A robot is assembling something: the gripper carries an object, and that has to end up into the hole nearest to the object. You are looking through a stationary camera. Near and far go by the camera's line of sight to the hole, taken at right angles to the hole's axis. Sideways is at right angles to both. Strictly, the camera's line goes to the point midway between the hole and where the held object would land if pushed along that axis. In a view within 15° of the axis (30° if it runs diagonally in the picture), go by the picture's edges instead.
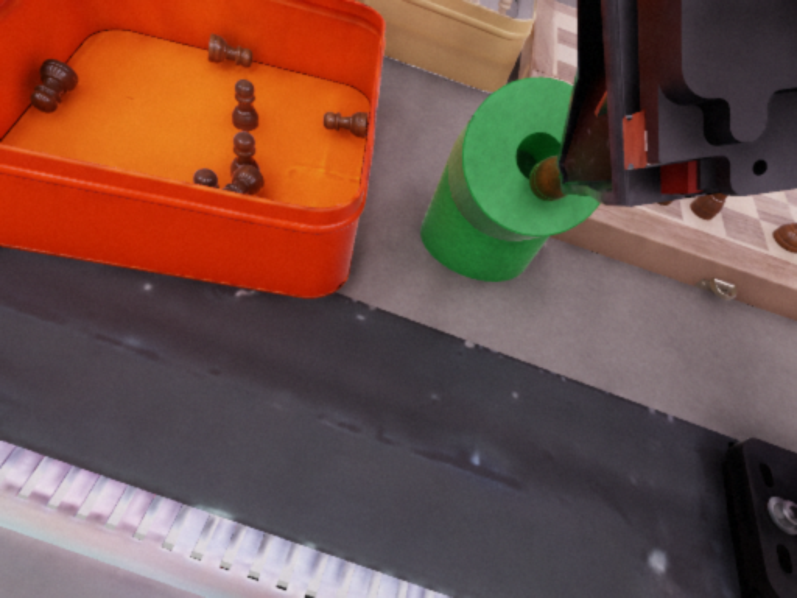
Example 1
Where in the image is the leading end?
(549, 180)

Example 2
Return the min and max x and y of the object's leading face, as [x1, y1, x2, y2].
[528, 159, 569, 201]

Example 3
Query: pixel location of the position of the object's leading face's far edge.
(567, 171)

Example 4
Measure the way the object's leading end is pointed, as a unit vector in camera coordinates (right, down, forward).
[-0.07, -0.06, 1.00]

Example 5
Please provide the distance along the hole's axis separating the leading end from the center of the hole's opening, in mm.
2

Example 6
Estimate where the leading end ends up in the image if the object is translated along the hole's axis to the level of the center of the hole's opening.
(547, 181)

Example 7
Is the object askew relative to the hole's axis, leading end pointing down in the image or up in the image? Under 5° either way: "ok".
ok

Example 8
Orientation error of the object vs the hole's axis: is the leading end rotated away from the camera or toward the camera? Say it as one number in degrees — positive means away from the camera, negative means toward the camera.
0.0

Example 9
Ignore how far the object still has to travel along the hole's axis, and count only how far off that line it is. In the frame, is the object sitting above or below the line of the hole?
Below

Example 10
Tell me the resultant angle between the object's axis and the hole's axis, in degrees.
0.3
